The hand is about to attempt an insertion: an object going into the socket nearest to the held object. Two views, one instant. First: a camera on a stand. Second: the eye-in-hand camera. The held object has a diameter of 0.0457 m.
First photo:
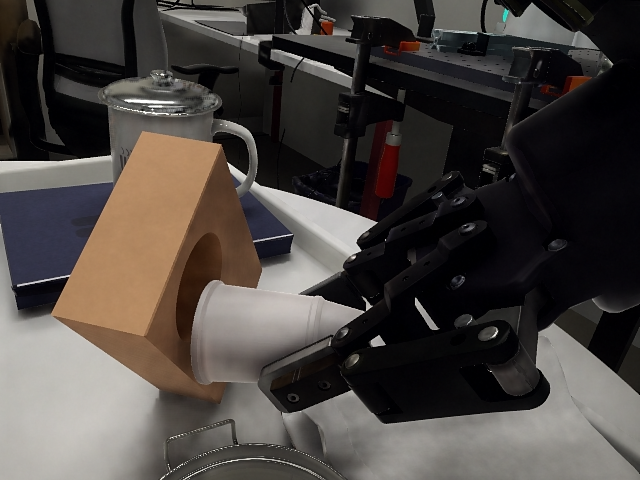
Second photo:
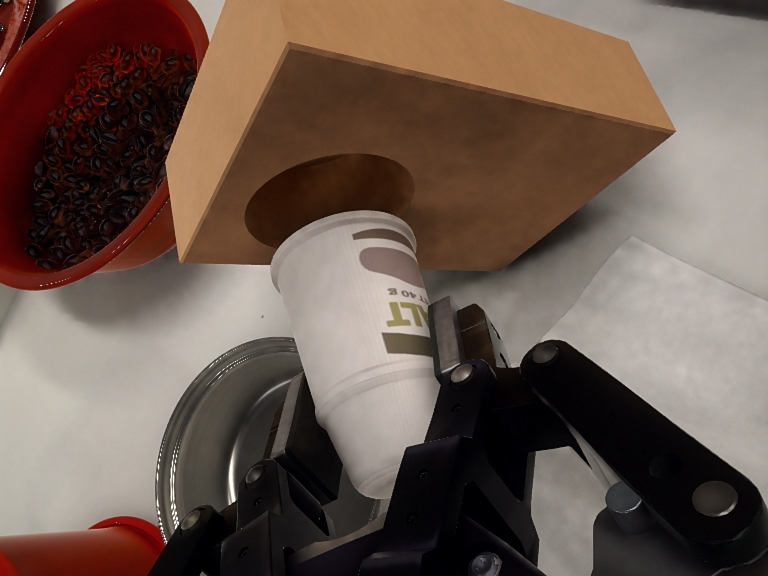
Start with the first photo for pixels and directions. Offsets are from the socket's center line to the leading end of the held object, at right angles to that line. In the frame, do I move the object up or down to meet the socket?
up
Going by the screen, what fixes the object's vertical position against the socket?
Bring it higher
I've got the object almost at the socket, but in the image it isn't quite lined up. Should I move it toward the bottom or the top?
top
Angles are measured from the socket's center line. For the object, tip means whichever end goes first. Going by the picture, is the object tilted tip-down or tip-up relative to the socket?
tip-down
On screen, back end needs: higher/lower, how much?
Lower, 7°
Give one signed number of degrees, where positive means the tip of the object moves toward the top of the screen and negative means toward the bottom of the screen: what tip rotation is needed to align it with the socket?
7
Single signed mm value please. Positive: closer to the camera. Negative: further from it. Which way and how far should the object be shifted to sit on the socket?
5.0
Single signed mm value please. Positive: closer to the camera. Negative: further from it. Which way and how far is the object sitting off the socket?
-5.0
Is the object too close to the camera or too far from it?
Too far
